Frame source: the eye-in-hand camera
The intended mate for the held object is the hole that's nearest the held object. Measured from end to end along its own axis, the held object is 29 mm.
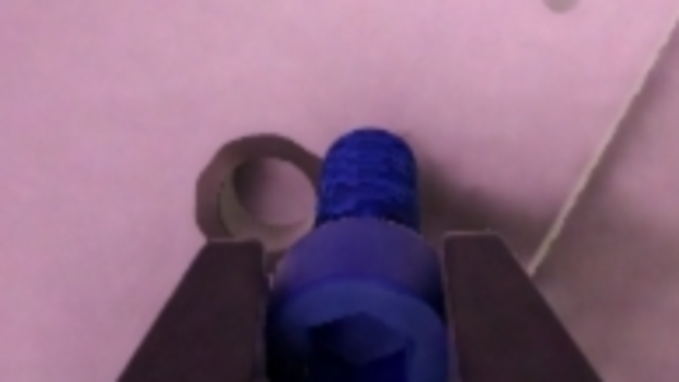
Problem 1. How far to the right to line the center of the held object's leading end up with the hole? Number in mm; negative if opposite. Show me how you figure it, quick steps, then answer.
Leading end at [370, 167], hole at [267, 206]
Gap along the axis ≈ 1.8 mm
Pushed straight in, it lands at [370, 163]
Its miss has a component of 104.5 px to the right
Scale that way ≈ 11.37 px/mm
Offset = 104.5 / 11.37 = 9.2 mm
So: -9.2

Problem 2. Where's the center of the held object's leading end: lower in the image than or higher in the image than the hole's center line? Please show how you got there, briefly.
Leading end at [370, 167], hole at [267, 206]
Gap along the axis ≈ 1.8 mm
Pushed straight in, it lands at [370, 163]
Its miss has a component of 41.9 px toward the top of the picture
Scale that way ≈ 11.05 px/mm
Offset = 41.9 / 11.05 = 3.8 mm
So: higher

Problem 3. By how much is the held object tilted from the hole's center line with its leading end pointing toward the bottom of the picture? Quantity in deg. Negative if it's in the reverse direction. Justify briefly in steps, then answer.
Leading end at [370, 167]
20 mm back along its center line: [358, 291]
If it were straight, that would be at [360, 230]
The difference has a component of 63.7 px toward the bottom of the picture
At about 13.51 px/mm, that's 63.7 / 13.51 = 4.7 mm
Its rear end leans asin(4.7 / 20) = 14° that way, so its leading end points toward the top of the picture
So: -14
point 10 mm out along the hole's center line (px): [252, 237]
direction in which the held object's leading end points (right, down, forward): [-0.02, -0.42, 0.91]
